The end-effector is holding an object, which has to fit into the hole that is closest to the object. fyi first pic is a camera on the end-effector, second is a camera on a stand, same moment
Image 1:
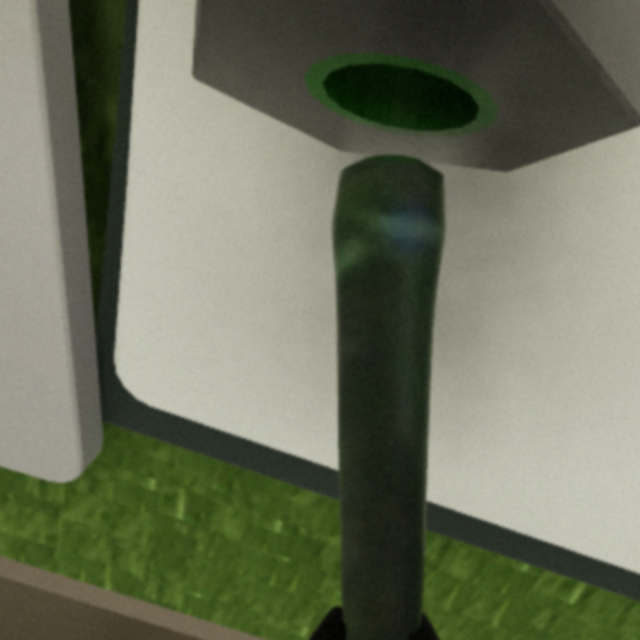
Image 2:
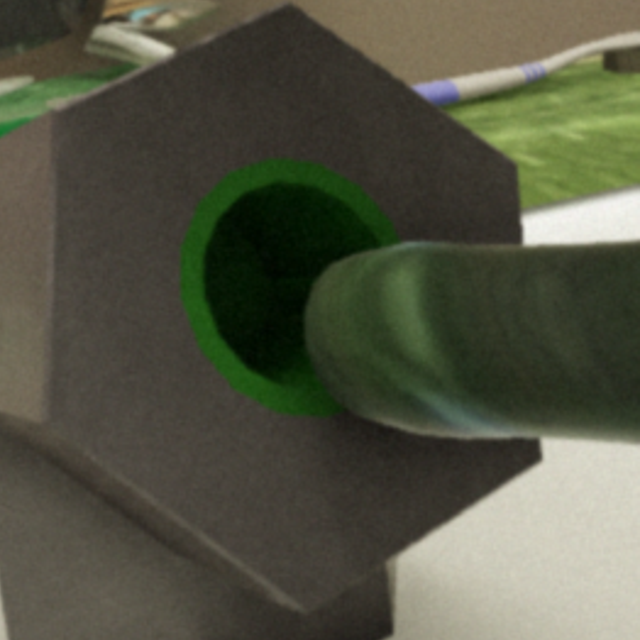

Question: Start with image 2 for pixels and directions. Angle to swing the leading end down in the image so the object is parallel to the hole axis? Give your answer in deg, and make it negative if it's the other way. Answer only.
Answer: 0
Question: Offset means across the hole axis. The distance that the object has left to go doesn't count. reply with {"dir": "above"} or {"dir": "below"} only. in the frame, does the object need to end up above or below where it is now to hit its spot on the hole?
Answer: {"dir": "above"}
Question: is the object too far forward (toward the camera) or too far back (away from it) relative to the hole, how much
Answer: too far back, 1 mm
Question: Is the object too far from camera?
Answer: Yes
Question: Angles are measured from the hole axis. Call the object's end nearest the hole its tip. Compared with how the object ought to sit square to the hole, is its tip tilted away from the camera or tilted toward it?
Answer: Toward it
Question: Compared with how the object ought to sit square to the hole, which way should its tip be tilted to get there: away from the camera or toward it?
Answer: Away from the camera
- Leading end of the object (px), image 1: [390, 161]
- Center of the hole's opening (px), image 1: [400, 101]
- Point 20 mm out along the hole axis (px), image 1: [374, 246]
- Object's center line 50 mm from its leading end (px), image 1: [382, 487]
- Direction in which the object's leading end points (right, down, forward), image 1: [0.02, -0.99, -0.13]
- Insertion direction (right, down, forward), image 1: [0.18, -0.98, -0.09]
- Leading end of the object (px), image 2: [354, 336]
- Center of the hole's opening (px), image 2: [298, 283]
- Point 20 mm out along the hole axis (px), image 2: [421, 277]
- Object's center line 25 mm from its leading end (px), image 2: [588, 340]
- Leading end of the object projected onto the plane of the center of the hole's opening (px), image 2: [315, 335]
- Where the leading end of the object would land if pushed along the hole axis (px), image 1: [398, 115]
